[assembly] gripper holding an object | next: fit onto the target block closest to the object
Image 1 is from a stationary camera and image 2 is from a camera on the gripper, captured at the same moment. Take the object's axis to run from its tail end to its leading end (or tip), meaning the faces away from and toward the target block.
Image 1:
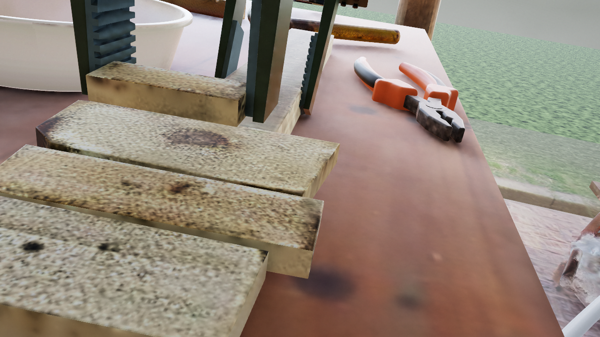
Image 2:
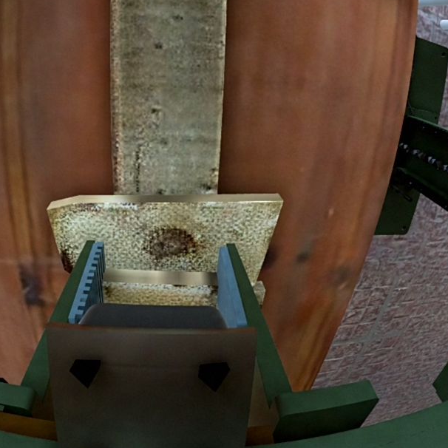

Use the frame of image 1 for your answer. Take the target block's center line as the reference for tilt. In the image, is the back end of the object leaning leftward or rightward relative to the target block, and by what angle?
Leftward, 3°
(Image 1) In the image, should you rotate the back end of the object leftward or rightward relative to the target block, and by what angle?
Rightward, 3°
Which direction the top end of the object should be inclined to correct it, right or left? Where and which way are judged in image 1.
It should be inclined to the right.
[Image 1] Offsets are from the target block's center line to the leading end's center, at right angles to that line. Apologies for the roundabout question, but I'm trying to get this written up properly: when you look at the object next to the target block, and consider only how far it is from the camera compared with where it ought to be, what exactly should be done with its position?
Move it farther from the camera
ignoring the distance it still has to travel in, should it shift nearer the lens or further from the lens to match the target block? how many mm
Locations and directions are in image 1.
further from the lens, 7 mm
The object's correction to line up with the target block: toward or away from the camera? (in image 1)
Away
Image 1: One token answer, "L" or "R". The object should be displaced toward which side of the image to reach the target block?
R
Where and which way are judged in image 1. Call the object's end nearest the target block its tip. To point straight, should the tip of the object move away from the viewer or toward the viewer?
toward
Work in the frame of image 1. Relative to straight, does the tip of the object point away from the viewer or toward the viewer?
away
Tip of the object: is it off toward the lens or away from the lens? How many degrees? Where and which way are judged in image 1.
Away from the lens, 5°
